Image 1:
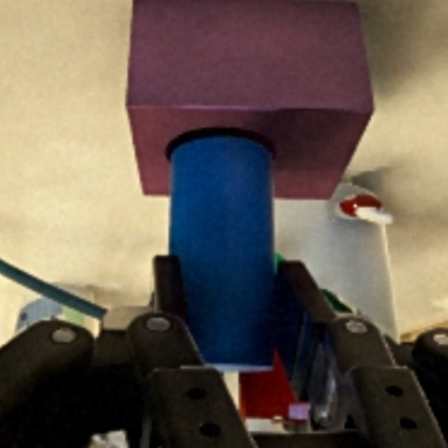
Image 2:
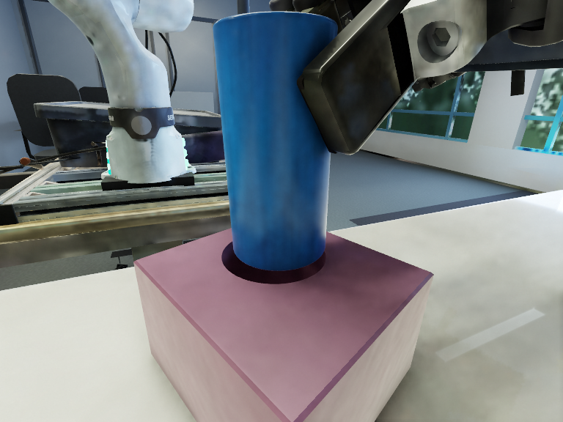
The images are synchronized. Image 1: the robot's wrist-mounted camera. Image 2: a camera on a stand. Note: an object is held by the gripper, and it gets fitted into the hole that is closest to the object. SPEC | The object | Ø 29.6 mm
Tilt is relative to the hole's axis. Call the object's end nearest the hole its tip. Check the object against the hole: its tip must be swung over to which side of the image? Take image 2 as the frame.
Left
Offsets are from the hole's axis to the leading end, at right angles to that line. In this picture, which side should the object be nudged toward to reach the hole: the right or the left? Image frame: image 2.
It should be nudged toward the left.
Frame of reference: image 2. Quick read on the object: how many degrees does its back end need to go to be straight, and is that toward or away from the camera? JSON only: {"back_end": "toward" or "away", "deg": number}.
{"back_end": "away", "deg": 2.3}
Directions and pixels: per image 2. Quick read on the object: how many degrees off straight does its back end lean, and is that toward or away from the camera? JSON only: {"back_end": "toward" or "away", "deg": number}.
{"back_end": "toward", "deg": 2.3}
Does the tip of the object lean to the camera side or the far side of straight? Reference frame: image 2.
It leans to the far side, by 2.3°.
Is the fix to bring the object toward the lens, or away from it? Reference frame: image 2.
Toward the lens, 1.4 mm.
